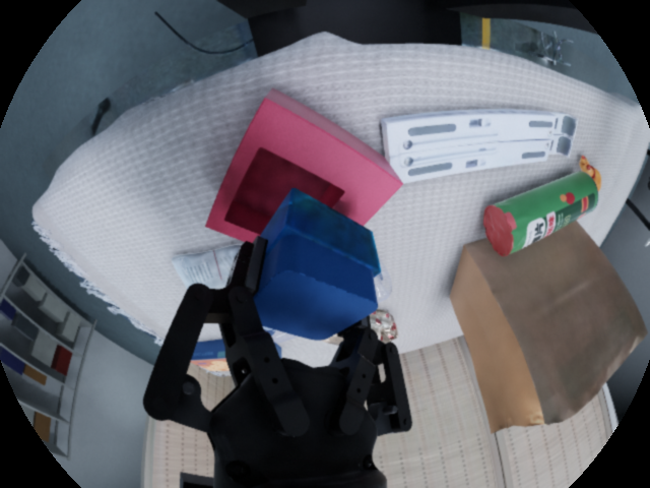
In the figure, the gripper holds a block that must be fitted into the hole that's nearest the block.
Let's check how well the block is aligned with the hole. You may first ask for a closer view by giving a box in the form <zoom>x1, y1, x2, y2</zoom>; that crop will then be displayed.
<zoom>160, 70, 410, 320</zoom>
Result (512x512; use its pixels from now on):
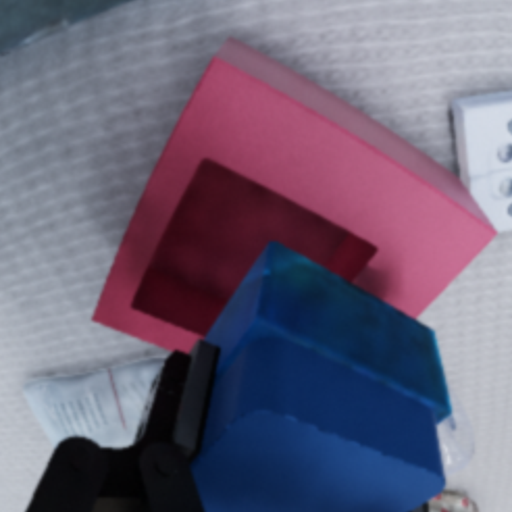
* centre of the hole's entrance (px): [247, 277]
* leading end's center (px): [305, 349]
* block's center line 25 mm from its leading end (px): [303, 405]
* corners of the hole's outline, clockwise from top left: [203, 156], [380, 248], [282, 367], [129, 307]
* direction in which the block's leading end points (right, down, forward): [-0.01, -0.71, 0.71]
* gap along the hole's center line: 21 mm
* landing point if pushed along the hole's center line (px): [302, 310]
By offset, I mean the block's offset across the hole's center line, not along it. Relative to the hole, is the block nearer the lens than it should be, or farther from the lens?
Farther
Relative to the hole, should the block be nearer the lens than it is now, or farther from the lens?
Nearer
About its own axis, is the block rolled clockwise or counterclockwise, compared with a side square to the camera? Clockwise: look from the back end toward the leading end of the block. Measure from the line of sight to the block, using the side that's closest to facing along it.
clockwise
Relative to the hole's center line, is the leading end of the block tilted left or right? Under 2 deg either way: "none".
right
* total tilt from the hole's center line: 5 deg
